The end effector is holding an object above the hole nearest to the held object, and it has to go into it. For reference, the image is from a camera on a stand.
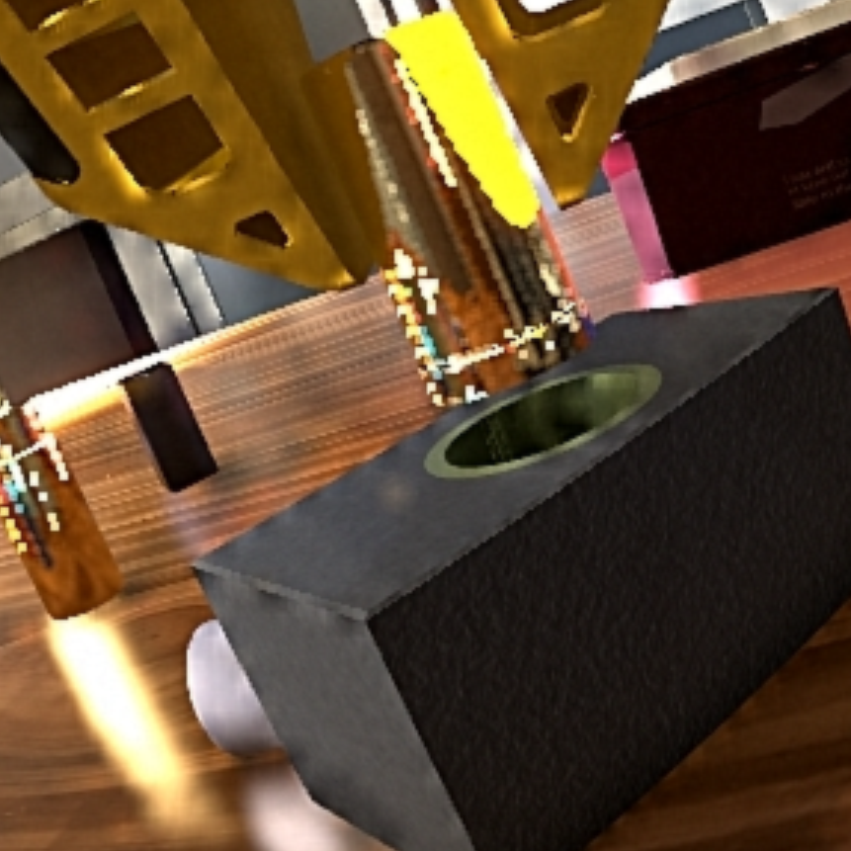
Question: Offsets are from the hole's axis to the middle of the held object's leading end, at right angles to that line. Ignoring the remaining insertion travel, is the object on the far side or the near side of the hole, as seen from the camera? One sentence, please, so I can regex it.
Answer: It is on the near side.
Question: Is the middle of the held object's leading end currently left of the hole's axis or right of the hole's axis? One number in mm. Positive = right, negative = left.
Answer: -1
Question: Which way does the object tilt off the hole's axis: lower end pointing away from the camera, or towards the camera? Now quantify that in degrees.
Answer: 1° towards
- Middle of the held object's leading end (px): (514, 366)
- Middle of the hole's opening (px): (542, 418)
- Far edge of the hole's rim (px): (532, 393)
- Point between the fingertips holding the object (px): (466, 234)
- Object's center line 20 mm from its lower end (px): (449, 211)
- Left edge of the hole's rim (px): (444, 456)
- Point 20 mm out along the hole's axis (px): (482, 269)
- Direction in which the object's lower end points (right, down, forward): [0.39, 0.91, 0.12]
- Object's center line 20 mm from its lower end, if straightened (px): (451, 210)
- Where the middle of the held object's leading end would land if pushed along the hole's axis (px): (538, 427)
